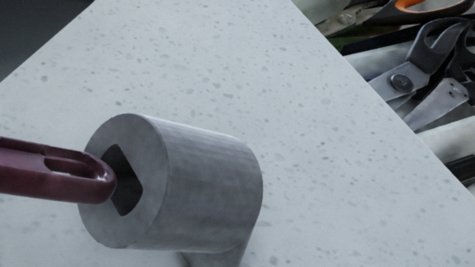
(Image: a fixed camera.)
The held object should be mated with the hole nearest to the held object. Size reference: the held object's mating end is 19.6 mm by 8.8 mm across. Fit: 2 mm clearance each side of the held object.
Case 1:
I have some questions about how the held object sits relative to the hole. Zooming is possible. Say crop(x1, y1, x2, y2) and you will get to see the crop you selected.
crop(0, 97, 170, 267)
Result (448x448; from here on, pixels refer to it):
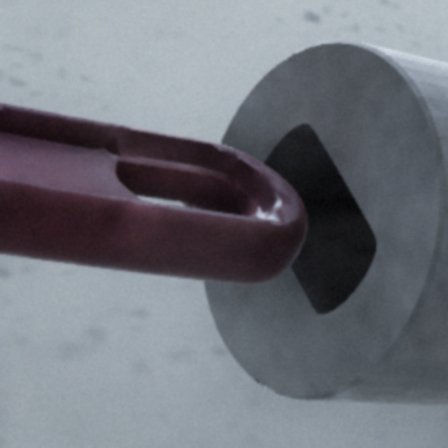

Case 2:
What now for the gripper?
Twist the held object 8 deg clockwise, as seen from its rear end. Then push it straight in.
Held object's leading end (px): [289, 223]
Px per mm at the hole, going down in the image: 8.5
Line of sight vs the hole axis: 49 deg
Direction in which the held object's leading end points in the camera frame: [0.64, 0.17, 0.75]
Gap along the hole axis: 2 mm
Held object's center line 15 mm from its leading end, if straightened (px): [186, 209]
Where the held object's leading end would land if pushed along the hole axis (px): [305, 225]
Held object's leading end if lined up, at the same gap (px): [298, 214]
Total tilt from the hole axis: 1 deg
